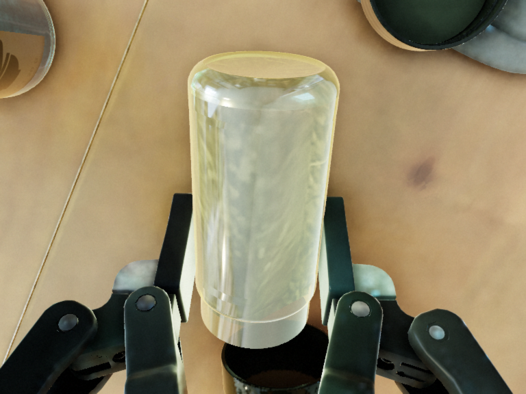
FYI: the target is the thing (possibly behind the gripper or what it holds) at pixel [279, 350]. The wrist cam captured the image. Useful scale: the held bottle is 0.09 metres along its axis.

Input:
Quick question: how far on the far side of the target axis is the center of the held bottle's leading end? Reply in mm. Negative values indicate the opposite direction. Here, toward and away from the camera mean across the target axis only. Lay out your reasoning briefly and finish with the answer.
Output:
Leading end at [254, 307], target at [279, 350]
Gap along the axis ≈ 15.6 mm
Pushed straight in, it lands at [256, 344]
Its miss has a component of 6.5 px to the far side
Scale that way ≈ 1.56 px/mm
Offset = 6.5 / 1.56 = 4.2 mm
Final answer: 4.2
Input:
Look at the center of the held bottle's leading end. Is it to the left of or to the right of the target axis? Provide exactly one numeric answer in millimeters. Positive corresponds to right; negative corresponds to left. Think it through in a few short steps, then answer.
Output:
Leading end at [254, 307], target at [279, 350]
Gap along the axis ≈ 15.6 mm
Pushed straight in, it lands at [256, 344]
Its miss has a component of 23.5 px left
Scale that way ≈ 2.65 px/mm
Offset = 23.5 / 2.65 = 8.9 mm
Final answer: -8.9
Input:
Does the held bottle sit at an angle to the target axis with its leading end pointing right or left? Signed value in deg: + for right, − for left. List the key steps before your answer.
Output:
Leading end at [254, 307]
50 mm back along its center line: [259, 188]
If it were straight, that would be at [249, 177]
The difference has a component of 9.9 px right
At about 3.02 px/mm, that's 9.9 / 3.02 = 3.3 mm
Its rear end leans asin(3.3 / 50) = 4° that way, so its leading end points left
Final answer: -4
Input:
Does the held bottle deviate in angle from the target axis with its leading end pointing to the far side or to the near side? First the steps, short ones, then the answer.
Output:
If it were straight, the held bottle would be seen about 60° from end-on
It's seen about 48° from end-on
Its rear end leans 60 - 48 = 12° to the near side, so its leading end points to the far side
Final answer: far side
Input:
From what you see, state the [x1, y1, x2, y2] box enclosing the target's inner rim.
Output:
[223, 320, 336, 387]
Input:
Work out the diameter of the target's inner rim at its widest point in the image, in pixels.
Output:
112
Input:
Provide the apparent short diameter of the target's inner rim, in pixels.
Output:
67
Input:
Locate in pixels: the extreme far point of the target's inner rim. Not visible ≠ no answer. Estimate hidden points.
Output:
[277, 320]
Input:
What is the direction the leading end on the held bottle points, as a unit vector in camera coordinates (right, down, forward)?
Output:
[-0.04, 0.88, 0.48]
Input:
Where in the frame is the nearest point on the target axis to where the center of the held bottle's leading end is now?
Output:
[279, 312]
